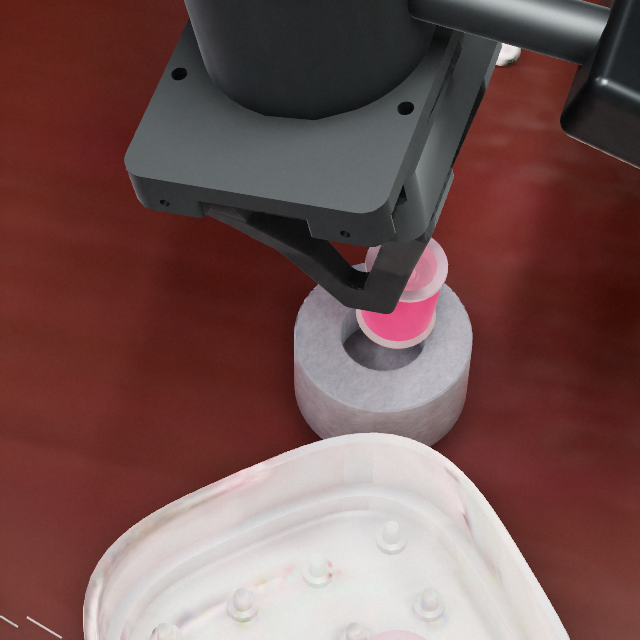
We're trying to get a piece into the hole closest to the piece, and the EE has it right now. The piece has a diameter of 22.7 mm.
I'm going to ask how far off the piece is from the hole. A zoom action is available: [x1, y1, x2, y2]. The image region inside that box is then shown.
[320, 270, 490, 440]
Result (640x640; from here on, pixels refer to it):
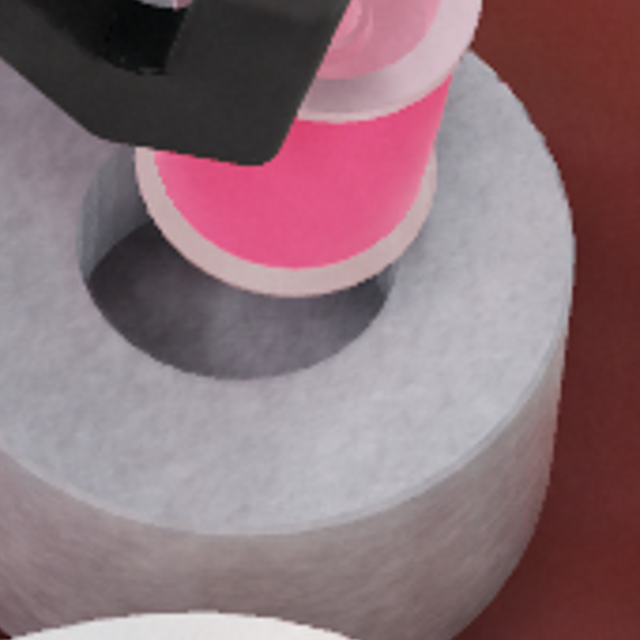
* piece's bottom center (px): [284, 167]
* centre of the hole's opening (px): [238, 241]
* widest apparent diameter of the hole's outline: 324 px
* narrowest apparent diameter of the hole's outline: 272 px
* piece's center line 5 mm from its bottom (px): [292, 134]
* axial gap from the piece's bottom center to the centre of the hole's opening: 4.3 mm
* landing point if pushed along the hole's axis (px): [282, 198]
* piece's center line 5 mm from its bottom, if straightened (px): [286, 131]
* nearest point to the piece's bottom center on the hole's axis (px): [239, 210]

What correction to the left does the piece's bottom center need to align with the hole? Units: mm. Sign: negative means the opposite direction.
+3.1

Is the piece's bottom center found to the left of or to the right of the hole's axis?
right

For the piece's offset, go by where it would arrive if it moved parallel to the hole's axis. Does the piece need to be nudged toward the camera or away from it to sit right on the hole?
Toward it

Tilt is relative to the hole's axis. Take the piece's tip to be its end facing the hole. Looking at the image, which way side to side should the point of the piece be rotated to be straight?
Right

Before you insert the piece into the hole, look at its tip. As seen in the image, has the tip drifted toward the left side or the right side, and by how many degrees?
The left side, 5 degrees

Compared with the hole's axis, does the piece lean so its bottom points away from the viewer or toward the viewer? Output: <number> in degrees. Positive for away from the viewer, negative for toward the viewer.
+3

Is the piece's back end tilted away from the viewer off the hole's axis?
no
